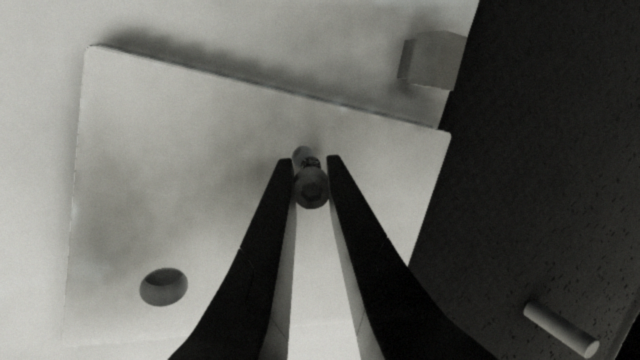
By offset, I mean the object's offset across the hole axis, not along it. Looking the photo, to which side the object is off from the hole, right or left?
Right

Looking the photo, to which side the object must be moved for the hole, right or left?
Left

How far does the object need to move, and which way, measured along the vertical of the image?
2.9 mm toward the top

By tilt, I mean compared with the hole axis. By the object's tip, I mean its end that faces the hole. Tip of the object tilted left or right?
Right

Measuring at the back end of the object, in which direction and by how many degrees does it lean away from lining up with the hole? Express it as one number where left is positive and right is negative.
+22.3°
